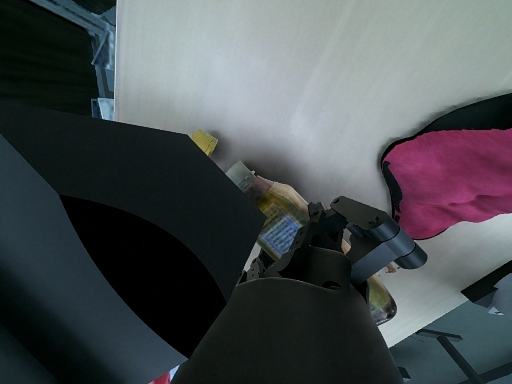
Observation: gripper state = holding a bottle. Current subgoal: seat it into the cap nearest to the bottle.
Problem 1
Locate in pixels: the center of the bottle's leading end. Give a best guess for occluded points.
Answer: (231, 169)
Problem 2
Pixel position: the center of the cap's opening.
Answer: (210, 153)
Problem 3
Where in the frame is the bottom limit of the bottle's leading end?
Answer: (223, 177)
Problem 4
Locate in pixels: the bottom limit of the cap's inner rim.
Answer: (203, 164)
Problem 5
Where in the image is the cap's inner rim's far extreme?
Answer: (210, 153)
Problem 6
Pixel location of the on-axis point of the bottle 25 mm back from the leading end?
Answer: (248, 185)
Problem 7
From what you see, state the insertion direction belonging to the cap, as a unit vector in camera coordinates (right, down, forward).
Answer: [-0.83, -0.49, -0.27]
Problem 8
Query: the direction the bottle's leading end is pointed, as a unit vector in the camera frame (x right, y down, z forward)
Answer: [-0.70, -0.71, -0.01]
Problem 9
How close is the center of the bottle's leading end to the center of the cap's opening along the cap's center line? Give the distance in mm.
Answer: 26.8 mm
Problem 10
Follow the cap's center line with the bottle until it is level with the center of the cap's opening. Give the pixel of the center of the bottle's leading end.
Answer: (209, 155)
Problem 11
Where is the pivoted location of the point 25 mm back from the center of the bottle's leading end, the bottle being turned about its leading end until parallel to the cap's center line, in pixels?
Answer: (251, 180)
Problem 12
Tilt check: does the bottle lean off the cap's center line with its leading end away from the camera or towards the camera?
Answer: Away
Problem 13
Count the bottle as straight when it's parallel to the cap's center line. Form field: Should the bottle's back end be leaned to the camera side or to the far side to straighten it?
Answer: The back end should be leaned 16° to the far side.
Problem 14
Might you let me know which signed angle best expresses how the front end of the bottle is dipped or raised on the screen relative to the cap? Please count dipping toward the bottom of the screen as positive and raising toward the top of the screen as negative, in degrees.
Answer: -14°
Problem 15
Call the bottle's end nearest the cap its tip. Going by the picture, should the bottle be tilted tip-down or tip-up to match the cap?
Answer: tip-down
